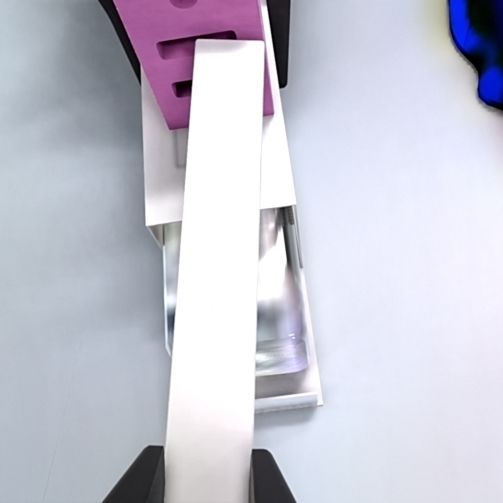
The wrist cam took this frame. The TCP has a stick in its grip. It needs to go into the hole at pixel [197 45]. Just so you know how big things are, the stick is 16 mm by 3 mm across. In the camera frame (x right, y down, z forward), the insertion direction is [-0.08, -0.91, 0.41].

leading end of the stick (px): (230, 43)
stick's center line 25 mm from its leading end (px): (225, 137)
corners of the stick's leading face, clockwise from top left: (195, 38), (264, 40), (264, 48), (196, 46)
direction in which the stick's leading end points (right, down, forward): [0.03, -0.94, 0.33]
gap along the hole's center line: 3.7 mm
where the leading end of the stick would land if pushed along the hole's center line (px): (229, 31)
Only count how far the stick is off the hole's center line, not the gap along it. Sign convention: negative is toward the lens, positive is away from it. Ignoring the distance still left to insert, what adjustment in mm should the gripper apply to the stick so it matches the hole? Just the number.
4.0
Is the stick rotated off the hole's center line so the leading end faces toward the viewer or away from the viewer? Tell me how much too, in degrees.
4.8° toward
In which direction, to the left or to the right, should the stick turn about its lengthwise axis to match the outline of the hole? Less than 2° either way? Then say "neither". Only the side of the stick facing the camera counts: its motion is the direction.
left
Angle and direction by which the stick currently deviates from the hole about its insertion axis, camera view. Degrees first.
7.5° clockwise
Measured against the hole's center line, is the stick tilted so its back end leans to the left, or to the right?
left
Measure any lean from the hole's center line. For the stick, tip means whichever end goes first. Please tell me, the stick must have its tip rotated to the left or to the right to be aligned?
To the left.
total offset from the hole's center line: 8.8 mm
